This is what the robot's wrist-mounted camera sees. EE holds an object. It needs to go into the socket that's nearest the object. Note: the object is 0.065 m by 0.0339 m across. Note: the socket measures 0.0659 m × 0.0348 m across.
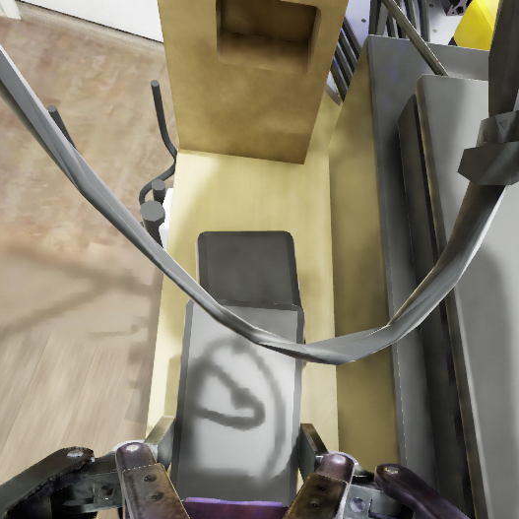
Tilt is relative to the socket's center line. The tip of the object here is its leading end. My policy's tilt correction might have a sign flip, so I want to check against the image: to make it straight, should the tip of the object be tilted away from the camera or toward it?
The tip should be tilted away from the camera.

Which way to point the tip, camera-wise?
Away from the camera.

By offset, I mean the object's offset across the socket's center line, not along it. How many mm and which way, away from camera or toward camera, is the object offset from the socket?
19.2 mm away from the camera.

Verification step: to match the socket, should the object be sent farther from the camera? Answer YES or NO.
NO

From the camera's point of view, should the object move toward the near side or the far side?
Toward the near side.

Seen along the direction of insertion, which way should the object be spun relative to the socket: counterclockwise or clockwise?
It should be spun clockwise.

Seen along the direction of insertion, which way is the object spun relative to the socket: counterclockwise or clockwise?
It's spun counterclockwise.
